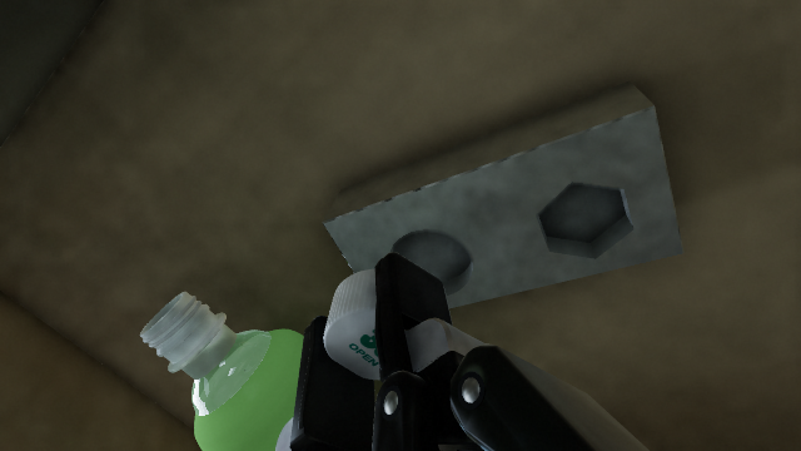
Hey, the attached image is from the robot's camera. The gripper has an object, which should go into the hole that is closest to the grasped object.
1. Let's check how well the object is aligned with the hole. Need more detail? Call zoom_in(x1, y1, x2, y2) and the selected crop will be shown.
zoom_in(280, 120, 520, 360)
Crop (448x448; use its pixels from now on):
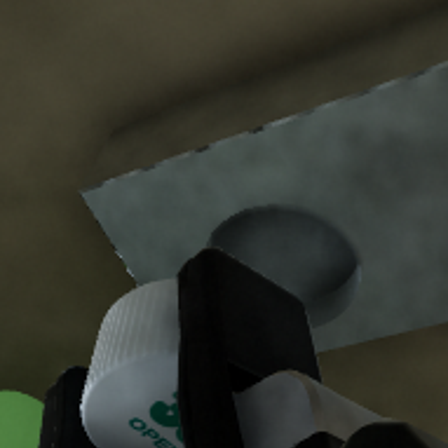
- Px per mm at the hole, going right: 5.1
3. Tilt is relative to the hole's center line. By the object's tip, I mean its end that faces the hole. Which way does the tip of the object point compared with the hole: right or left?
Left
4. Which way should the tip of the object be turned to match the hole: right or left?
Right
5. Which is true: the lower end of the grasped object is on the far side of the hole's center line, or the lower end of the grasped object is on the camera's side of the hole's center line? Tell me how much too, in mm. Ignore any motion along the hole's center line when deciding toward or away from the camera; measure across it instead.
Camera's side, 5.6 mm
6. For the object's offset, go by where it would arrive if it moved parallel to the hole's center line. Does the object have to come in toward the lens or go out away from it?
out
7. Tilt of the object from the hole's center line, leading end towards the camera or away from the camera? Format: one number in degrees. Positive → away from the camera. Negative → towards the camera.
-1
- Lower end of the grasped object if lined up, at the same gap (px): x=259, y=390
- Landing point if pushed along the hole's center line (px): x=223, y=234
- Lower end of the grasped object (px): x=191, y=348
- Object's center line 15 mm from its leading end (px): x=181, y=421
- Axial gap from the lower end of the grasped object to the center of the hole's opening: 32.3 mm
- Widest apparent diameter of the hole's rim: 159 px
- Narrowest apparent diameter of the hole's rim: 125 px
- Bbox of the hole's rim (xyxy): [202, 205, 360, 331]
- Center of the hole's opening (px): x=280, y=271
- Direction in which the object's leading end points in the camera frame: [0.07, -0.56, 0.82]
